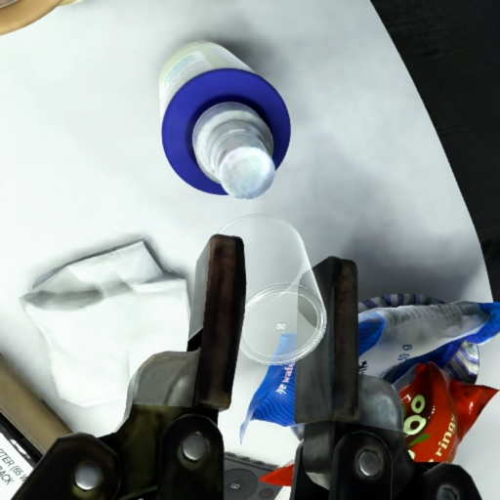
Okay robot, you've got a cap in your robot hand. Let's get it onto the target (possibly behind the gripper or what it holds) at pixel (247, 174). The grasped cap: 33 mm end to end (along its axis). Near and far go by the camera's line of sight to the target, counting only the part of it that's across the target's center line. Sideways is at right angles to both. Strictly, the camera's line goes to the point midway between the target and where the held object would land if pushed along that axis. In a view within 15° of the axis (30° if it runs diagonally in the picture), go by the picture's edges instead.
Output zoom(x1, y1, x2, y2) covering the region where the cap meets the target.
zoom(100, 70, 370, 340)
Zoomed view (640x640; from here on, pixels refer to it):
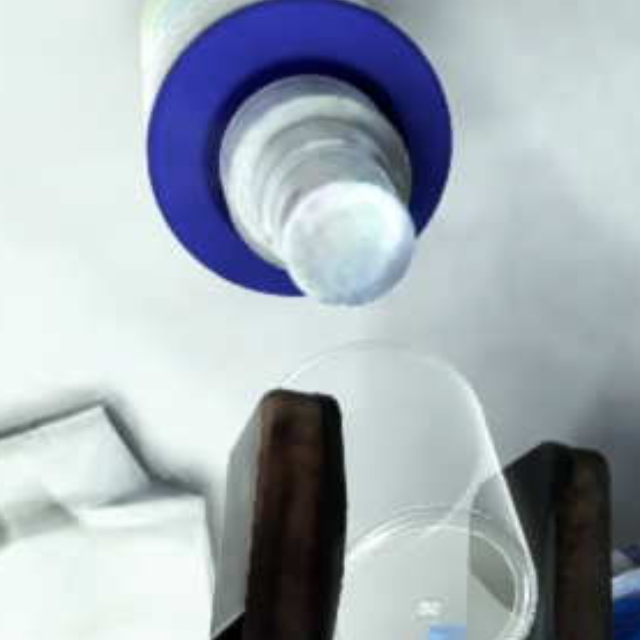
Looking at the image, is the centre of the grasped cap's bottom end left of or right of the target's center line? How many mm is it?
8 mm left
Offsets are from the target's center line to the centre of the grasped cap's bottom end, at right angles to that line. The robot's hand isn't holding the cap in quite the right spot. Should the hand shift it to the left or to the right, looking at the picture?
It should shift it to the right.
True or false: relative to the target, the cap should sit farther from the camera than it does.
False
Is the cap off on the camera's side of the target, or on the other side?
the other side
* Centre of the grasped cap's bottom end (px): (368, 451)
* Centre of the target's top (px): (350, 246)
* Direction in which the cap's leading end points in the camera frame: [-0.16, -0.42, 0.89]
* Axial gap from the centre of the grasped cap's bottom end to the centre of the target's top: 30 mm
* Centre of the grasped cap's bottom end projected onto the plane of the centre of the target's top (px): (331, 354)
